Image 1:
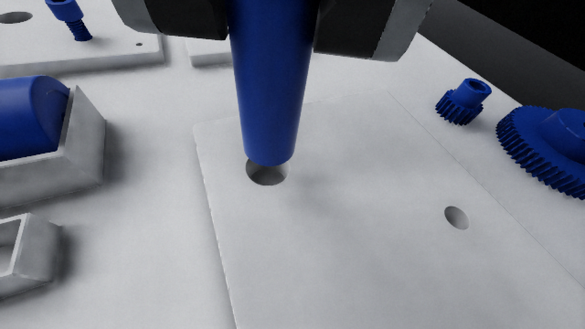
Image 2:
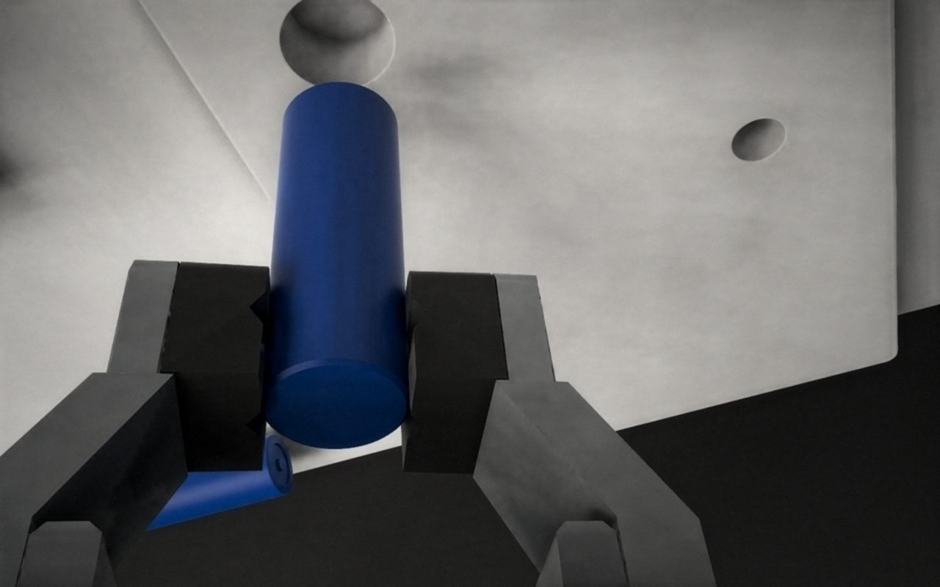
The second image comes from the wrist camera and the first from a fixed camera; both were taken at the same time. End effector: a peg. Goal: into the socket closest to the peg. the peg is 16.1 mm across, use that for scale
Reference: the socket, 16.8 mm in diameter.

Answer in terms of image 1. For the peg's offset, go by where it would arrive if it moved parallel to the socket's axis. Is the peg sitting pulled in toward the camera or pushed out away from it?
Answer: Pulled in toward the camera, 3.3 mm.

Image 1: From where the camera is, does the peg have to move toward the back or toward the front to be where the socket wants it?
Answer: back

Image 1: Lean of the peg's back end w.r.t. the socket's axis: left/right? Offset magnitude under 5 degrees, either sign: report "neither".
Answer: neither
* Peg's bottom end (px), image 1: [269, 146]
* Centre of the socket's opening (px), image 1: [267, 166]
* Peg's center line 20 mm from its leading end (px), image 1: [270, 93]
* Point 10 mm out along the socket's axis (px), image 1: [268, 150]
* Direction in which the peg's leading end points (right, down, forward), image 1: [-0.10, 0.58, 0.81]
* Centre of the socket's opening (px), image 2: [337, 42]
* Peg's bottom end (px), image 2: [340, 127]
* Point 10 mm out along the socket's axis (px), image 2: [337, 82]
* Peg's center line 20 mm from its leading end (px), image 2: [338, 224]
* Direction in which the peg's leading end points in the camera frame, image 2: [-0.08, -0.73, 0.68]
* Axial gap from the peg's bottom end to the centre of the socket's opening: 1.61 cm
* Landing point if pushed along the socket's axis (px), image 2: [340, 61]
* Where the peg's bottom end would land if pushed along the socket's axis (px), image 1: [268, 173]
